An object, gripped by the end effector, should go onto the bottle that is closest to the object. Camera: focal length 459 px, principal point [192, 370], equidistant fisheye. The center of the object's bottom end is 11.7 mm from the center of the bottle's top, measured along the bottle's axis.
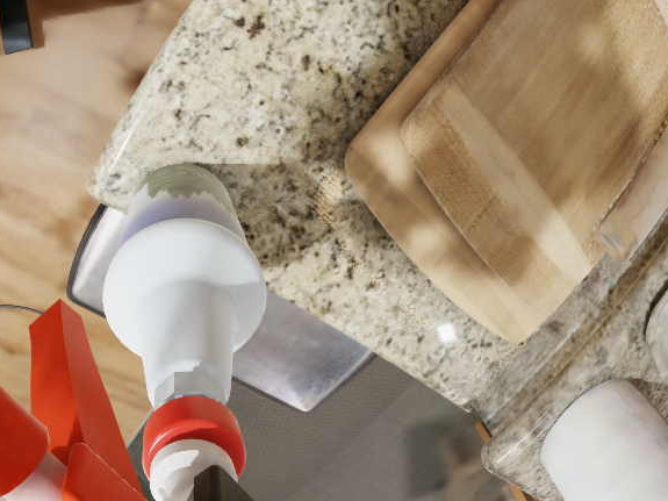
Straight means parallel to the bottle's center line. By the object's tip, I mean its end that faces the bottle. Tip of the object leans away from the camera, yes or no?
Yes

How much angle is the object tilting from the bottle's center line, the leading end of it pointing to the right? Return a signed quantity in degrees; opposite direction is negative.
-2
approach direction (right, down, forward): [-0.04, -0.61, 0.79]
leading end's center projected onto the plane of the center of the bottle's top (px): [190, 414]

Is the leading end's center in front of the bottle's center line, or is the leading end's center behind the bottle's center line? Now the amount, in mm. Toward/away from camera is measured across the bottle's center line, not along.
in front, 2 mm
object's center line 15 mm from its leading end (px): [195, 465]
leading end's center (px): [191, 438]
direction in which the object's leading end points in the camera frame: [-0.07, -0.44, 0.90]
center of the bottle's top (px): [190, 418]
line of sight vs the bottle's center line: 44°
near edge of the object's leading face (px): [189, 395]
